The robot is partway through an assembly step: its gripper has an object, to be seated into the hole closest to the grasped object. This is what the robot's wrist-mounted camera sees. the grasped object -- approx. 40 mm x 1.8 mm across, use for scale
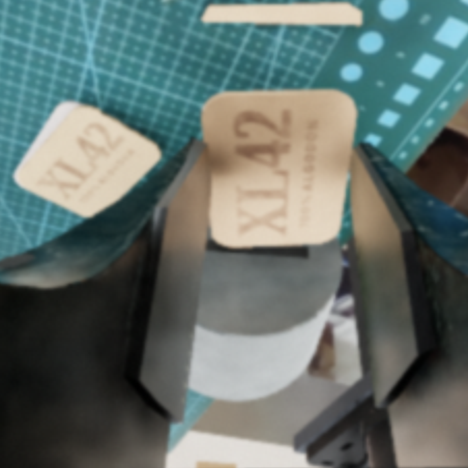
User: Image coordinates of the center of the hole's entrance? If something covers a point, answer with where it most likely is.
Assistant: (248, 248)
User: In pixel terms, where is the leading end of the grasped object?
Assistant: (275, 243)
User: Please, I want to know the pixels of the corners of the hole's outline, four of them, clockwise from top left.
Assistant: (187, 237), (308, 246), (309, 258), (185, 249)
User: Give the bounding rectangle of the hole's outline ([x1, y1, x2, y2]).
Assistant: [185, 237, 309, 258]
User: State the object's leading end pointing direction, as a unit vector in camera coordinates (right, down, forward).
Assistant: [-0.04, 0.76, 0.65]
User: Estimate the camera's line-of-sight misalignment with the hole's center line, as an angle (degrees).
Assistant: 38
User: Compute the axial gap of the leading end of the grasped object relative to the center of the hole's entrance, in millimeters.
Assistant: 16.6
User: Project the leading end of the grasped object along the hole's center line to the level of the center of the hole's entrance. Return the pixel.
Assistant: (269, 274)
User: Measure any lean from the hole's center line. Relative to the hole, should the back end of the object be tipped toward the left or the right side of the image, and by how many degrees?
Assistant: Toward the right side, 7 degrees
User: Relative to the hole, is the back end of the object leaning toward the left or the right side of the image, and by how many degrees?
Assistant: Toward the left side, 7 degrees
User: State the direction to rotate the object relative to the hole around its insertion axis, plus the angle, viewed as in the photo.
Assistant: clockwise, 3°
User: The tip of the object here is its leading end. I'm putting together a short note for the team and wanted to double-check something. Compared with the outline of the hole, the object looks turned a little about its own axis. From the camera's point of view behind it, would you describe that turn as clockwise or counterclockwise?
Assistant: Counterclockwise
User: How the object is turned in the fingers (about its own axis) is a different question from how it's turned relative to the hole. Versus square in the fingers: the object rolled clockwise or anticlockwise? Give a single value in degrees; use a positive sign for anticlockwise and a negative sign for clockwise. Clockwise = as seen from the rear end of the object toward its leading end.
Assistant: 4
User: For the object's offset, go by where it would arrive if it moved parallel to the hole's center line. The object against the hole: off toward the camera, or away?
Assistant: toward the camera
